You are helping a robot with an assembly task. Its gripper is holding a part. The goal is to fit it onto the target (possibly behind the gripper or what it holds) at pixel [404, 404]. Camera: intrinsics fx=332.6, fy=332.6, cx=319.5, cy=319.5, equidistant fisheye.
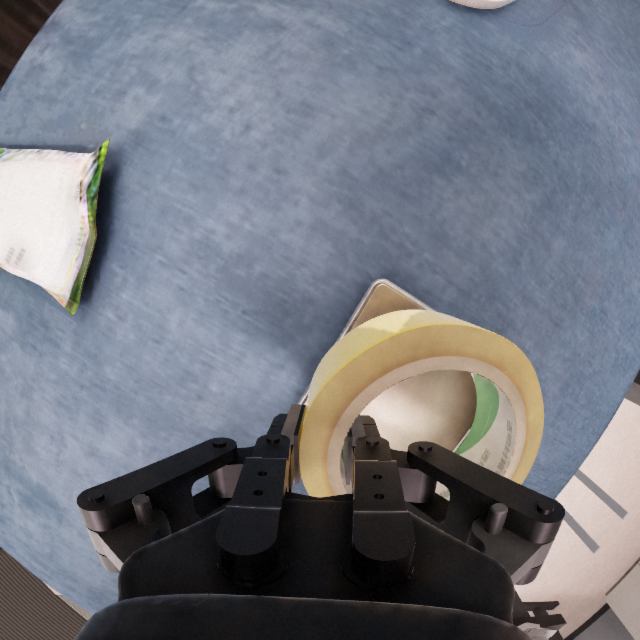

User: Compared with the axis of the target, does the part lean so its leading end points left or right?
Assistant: right

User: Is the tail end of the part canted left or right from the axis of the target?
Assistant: left
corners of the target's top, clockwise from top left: (379, 278), (511, 367), (417, 496), (280, 436)

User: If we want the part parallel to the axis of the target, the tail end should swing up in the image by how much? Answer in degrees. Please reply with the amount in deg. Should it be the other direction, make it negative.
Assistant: -1

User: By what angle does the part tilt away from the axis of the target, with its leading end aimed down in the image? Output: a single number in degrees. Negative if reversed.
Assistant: 1
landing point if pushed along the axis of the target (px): (404, 403)
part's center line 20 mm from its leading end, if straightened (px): (420, 428)

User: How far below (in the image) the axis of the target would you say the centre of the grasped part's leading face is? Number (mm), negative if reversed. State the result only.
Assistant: -0.5
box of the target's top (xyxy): [280, 278, 511, 496]
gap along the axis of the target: 9.3 mm
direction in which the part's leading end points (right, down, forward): [0.04, -0.15, 0.99]
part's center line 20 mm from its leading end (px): (418, 427)
